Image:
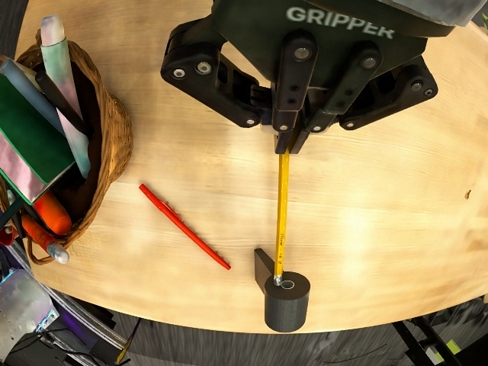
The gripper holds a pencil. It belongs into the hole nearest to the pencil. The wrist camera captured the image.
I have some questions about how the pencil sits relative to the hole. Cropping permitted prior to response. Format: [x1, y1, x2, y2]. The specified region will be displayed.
[220, 220, 320, 320]
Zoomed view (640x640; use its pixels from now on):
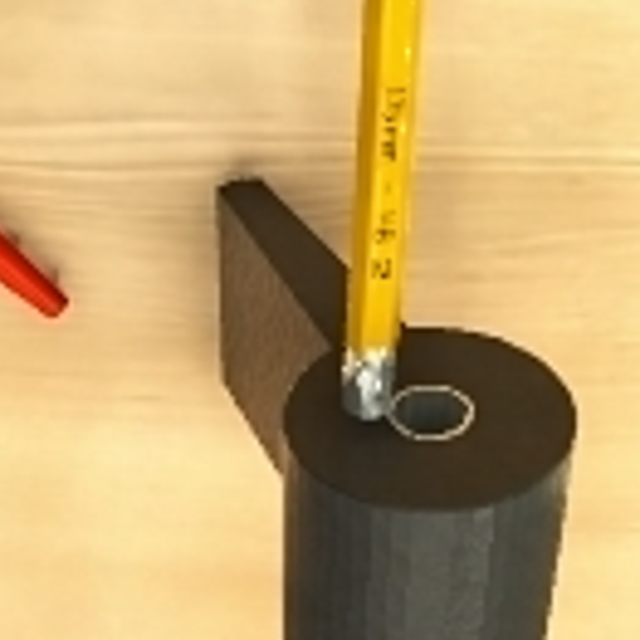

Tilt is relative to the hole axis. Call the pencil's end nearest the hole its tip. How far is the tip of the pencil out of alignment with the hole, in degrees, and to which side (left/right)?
2 degrees, left

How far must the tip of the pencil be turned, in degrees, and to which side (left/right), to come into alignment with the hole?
2 degrees, right

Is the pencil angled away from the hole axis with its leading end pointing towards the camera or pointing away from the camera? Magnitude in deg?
Away, 4 degrees

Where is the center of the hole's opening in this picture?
(430, 411)

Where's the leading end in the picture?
(367, 401)

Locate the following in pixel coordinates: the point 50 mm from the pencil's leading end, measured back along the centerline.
(386, 133)

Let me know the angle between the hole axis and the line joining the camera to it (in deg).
50 degrees

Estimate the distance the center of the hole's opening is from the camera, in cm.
23.8 cm

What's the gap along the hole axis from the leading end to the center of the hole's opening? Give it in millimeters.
1.8 mm

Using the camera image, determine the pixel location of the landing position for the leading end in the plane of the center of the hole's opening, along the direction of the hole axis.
(367, 410)

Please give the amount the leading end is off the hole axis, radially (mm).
9.7 mm
